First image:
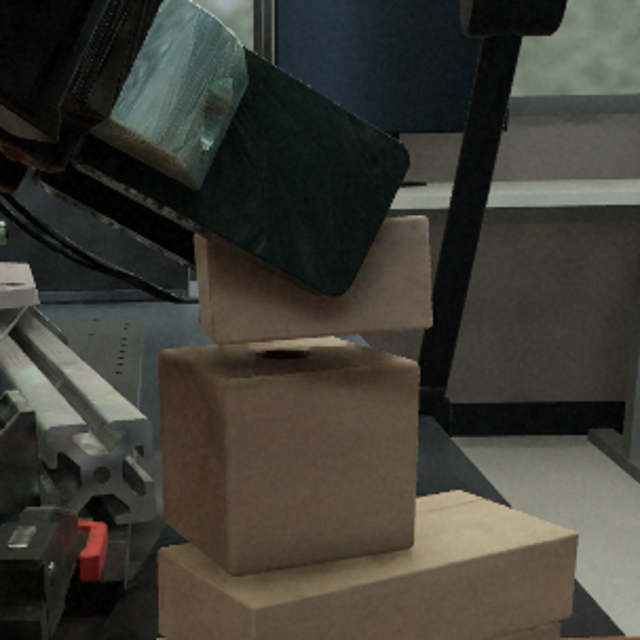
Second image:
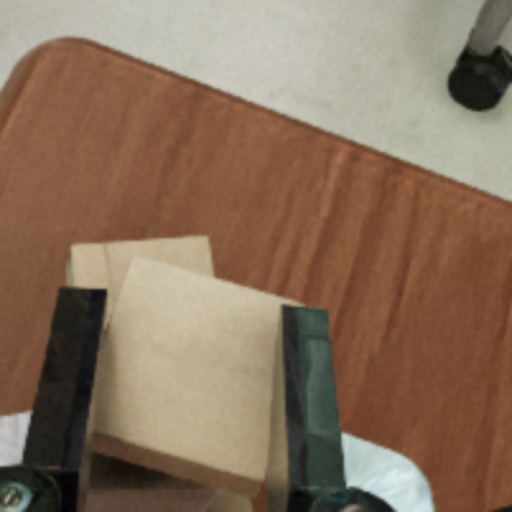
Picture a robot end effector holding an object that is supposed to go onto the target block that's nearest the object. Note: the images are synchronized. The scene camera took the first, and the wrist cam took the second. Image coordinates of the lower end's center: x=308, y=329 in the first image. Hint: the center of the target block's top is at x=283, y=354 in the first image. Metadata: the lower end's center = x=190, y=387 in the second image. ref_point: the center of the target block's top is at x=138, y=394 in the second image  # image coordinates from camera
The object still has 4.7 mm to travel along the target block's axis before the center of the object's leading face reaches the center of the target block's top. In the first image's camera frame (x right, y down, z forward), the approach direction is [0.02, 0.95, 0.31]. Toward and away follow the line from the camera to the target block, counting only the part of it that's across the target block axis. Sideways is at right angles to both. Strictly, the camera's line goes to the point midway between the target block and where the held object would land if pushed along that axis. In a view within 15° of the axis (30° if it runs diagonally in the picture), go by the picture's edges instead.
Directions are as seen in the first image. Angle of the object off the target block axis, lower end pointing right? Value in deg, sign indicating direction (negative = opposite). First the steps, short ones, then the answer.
Lower end at x=308, y=329
10 mm back along its center line: x=304, y=258
If it were straight, that would be at x=308, y=258
The difference has a component of 4.3 px left
At about 7.14 px/mm, that's 4.3 / 7.14 = 0.6 mm
Its top leans asin(0.6 / 10) = 3° that way, so its lower end points right
So: 3
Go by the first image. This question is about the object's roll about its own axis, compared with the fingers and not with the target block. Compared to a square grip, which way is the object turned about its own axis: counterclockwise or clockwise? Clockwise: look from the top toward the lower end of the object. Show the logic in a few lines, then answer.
Across its lower end, its midline runs from x=206, y=338 to x=408, y=321
Square in the fingers, that would run from x=209, y=339 to x=401, y=320
So it's rolled about 12° clockwise
So: Clockwise
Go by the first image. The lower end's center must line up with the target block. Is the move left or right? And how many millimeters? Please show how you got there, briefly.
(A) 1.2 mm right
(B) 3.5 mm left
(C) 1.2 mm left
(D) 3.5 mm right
Lower end at x=308, y=329, target block at x=283, y=354
Gap along the axis ≈ 4.7 mm
Pushed straight on, it lands at x=307, y=362
Its miss has a component of 24.2 px right
Scale that way ≈ 6.82 px/mm
Offset = 24.2 / 6.82 = 3.5 mm
So: B
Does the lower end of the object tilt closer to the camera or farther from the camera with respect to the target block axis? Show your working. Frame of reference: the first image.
If it were straight, the object would be seen about 81° from end-on
It's seen about 86° from end-on
Its top leans 86 - 81 = 5° farther from the camera, so its lower end points closer to the camera
So: Closer
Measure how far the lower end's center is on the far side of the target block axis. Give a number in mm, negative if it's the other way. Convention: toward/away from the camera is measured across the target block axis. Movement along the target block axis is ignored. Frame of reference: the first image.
-7.3
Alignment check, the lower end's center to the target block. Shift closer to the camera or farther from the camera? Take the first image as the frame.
Farther
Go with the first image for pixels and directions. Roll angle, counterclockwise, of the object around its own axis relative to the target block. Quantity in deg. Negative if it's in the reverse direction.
-17
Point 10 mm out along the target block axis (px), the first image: x=283, y=286
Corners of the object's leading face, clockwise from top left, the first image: x=199, y=331, x=386, y=315, x=435, y=328, x=214, y=346
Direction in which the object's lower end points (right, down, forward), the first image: [0.07, 0.97, 0.23]
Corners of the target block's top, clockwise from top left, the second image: x=51, y=306, x=222, y=310, x=228, y=487, x=44, y=488
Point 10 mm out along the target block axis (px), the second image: x=144, y=377
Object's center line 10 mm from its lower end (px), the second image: x=193, y=370
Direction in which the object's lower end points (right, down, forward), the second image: [-0.11, 0.46, 0.88]
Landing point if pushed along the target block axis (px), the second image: x=186, y=395
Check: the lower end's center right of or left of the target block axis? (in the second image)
Right
